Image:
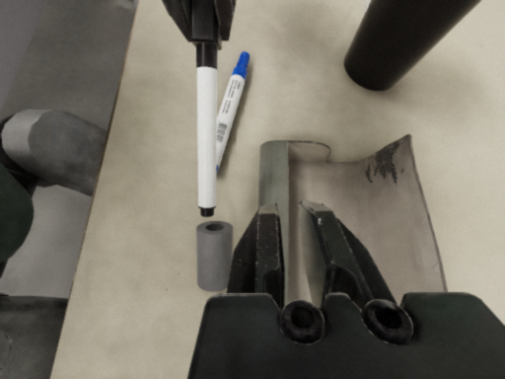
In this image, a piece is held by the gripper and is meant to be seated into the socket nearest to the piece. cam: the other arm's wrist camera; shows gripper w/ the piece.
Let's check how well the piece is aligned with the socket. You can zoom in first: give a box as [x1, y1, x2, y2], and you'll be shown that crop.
[170, 160, 270, 260]
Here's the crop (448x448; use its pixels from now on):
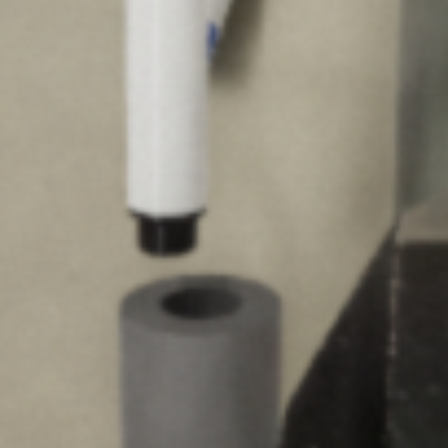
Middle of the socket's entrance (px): (201, 302)
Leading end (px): (167, 247)
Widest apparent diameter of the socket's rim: 83 px
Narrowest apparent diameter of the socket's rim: 32 px
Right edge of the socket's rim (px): (243, 301)
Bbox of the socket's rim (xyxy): [159, 287, 243, 319]
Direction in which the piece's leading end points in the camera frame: [-0.04, 0.97, 0.23]

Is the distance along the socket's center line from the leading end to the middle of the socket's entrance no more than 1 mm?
No
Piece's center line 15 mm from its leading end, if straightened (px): (167, 124)
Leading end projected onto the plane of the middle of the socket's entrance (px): (167, 293)

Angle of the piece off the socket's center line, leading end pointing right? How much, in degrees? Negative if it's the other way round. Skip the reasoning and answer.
0
